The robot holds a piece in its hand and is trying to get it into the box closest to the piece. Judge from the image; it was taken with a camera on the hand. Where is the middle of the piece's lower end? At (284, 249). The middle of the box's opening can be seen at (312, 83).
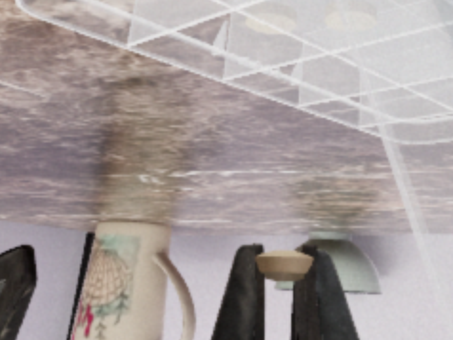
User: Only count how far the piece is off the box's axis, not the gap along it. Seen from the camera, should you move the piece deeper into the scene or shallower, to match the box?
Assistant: Deeper
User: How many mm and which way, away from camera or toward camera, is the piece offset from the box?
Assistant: 2 mm toward the camera.
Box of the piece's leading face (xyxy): [254, 247, 314, 251]
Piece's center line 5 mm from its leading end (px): (283, 277)
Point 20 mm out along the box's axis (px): (307, 174)
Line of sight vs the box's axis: 72 degrees
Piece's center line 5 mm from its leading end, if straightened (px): (282, 277)
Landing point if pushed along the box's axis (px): (295, 79)
